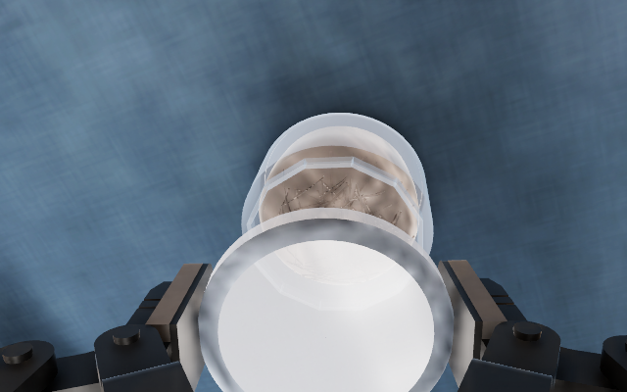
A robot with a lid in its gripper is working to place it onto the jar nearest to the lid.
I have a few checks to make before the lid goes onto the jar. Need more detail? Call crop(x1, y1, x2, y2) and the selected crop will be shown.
crop(120, 22, 490, 392)
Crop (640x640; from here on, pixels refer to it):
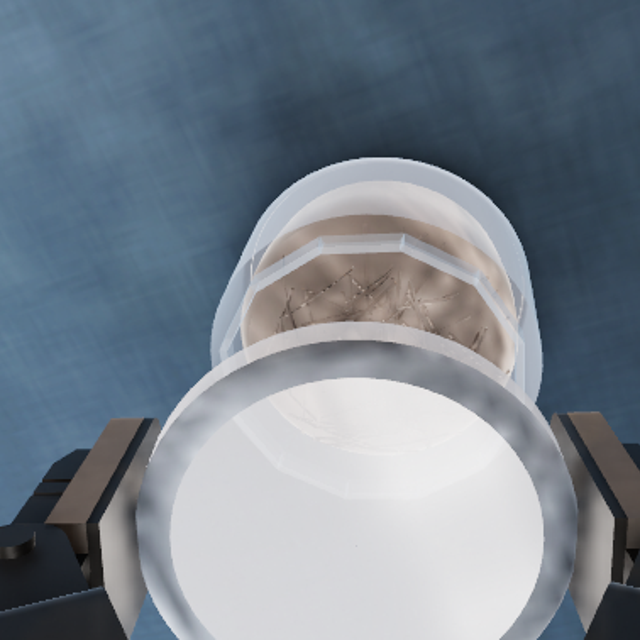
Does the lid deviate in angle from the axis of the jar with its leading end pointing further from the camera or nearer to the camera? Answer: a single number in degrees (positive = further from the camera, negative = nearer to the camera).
8
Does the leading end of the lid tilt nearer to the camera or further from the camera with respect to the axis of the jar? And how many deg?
further, 8°
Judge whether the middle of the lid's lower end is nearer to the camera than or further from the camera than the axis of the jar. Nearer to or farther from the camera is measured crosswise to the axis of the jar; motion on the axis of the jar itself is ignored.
nearer
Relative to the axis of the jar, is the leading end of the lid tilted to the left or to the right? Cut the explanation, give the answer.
left
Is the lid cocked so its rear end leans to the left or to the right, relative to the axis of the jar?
right
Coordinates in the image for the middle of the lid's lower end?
[356, 517]
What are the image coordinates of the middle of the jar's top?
[371, 381]
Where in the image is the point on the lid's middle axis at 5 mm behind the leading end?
[356, 537]
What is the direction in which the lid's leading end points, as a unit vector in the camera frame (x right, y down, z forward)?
[0.02, -0.36, 0.93]
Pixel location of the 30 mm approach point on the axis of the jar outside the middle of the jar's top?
[356, 490]
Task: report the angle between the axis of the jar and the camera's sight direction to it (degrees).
34°
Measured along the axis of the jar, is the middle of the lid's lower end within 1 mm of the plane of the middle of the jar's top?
no
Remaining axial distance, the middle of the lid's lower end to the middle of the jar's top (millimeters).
37.0 mm
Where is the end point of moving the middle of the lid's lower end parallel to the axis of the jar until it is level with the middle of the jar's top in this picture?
[374, 378]
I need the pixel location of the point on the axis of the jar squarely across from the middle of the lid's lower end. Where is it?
[352, 521]
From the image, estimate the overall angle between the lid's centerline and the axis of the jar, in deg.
9°
